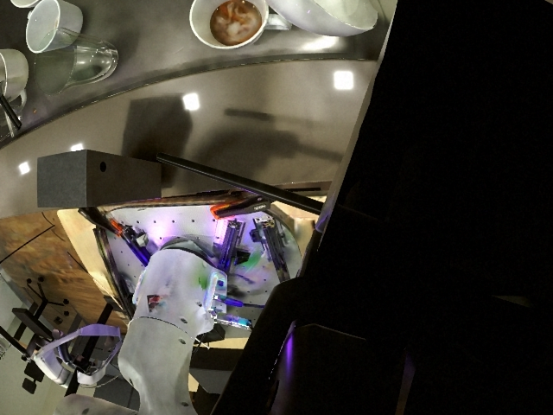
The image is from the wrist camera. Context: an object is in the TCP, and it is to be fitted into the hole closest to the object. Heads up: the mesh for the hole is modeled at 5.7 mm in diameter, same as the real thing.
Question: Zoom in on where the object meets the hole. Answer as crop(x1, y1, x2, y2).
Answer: crop(60, 90, 220, 250)
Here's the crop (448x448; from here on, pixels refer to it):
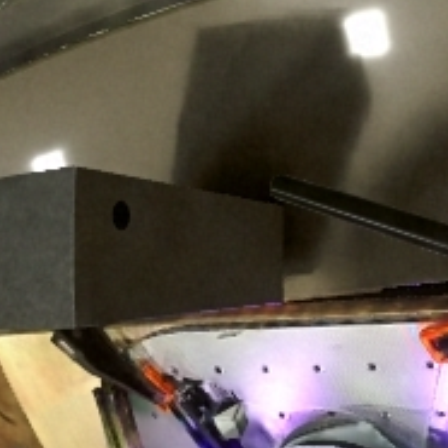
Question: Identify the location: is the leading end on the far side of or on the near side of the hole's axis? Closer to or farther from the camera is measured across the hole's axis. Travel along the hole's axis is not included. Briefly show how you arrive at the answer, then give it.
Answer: Leading end at [275, 184], hole at [121, 215]
Gap along the axis ≈ 31.6 mm
Pushed straight in, it lands at [140, 196]
Its miss has a component of 20.0 px to the far side
Scale that way ≈ 2.97 px/mm
Offset = 20.0 / 2.97 = 6.7 mm
So: Far side
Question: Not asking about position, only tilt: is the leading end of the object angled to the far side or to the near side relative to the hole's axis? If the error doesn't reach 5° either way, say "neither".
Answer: Far side
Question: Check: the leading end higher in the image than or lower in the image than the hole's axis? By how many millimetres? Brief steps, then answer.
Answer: Leading end at [275, 184], hole at [121, 215]
Gap along the axis ≈ 31.6 mm
Pushed straight in, it lands at [140, 196]
Its miss has a component of 17.2 px toward the top of the picture
Scale that way ≈ 5.19 px/mm
Offset = 17.2 / 5.19 = 3.3 mm
So: Higher, 3.3 mm
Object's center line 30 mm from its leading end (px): [413, 228]
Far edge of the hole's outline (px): [129, 214]
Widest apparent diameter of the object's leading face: 25 px
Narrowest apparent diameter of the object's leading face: 15 px
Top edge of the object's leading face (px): [277, 172]
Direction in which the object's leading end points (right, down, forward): [-0.94, -0.32, 0.13]
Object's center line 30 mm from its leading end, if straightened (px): [432, 176]
